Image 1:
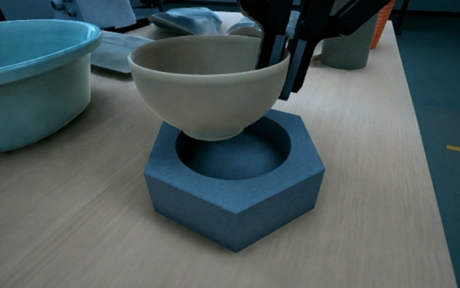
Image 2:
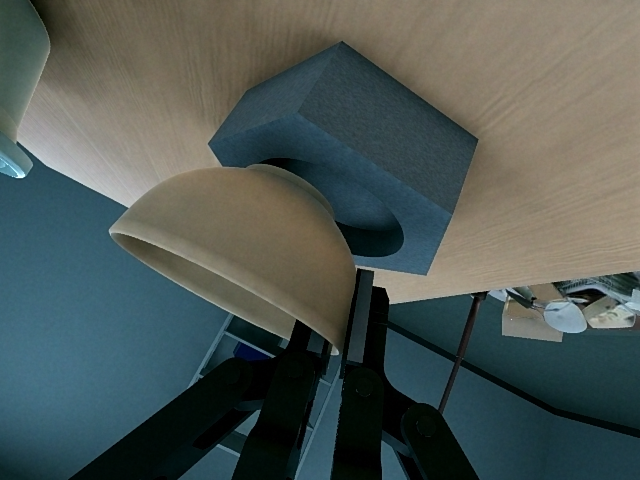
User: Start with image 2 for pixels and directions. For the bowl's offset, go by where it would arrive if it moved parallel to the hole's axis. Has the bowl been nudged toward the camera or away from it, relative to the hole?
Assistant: Toward it
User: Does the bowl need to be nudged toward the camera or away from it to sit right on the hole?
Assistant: Away from it
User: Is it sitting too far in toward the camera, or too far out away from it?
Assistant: Too far in toward the camera
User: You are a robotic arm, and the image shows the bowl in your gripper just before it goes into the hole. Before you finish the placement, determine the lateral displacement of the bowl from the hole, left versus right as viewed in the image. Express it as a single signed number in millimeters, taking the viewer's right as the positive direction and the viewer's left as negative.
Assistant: -19 mm
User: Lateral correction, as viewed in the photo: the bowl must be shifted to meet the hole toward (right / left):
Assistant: Right
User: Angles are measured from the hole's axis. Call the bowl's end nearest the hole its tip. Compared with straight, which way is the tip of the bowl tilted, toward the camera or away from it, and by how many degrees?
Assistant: Away from the camera, 3°
